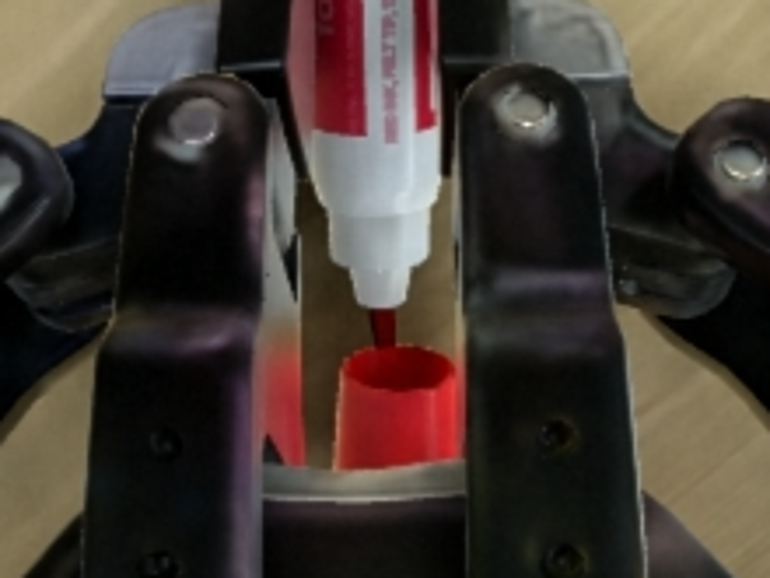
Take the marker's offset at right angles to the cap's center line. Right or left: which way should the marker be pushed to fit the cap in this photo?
It should be pushed to the right.

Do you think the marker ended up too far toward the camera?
No

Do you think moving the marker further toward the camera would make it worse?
No
